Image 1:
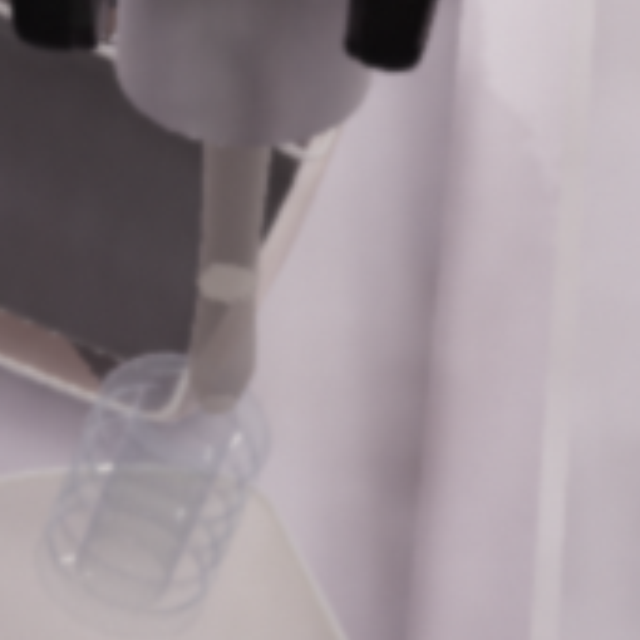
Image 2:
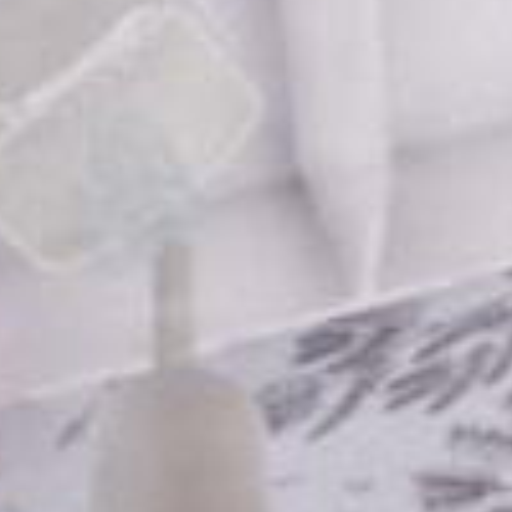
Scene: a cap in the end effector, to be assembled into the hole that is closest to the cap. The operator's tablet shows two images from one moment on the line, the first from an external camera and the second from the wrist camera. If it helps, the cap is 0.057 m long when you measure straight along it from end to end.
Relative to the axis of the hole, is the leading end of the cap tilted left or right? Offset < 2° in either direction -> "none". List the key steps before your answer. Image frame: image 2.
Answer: Leading end at (171, 244)
30 mm back along its center line: (177, 457)
If it were straight, that would be at (262, 443)
The difference has a component of 83.4 px left
At about 11.92 px/mm, that's 83.4 / 11.92 = 7.0 mm
Its rear end leans asin(7.0 / 30) = 13° that way, so its leading end points right
So: right
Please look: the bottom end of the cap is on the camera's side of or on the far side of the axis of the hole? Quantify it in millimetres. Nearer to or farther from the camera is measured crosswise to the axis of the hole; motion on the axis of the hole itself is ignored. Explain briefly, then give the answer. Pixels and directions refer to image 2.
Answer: Image 2: leading end at (171, 244), hole at (151, 235)
Image 1: leading end at (219, 404), hole at (188, 411)
Let g be the gap along the axis, d the offset away from image 2's camera, and s the offset to the right in image 2
s ≈ 1.4 mm
In image 2 it looks 1.6 mm out along the axis: 0.61 g + 0.8 d - 0.01 s = 1.6
In image 1 it looks 1.1 mm out along the axis: 0.75 g - 0.62 d + 0.25 s = 1.1
Solving: g = 1.6 mm, d = 0.8 mm
So: far side, 0.8 mm
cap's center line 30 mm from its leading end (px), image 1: (246, 27)
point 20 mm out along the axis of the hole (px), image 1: (283, 182)
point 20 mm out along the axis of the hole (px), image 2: (207, 360)
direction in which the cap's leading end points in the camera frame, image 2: [-0.01, -0.63, 0.77]
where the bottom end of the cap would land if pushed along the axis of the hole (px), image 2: (167, 234)
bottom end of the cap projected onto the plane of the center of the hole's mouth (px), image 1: (211, 422)
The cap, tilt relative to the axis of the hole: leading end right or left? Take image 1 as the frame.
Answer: right
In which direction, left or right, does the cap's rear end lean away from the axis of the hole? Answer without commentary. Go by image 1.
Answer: left
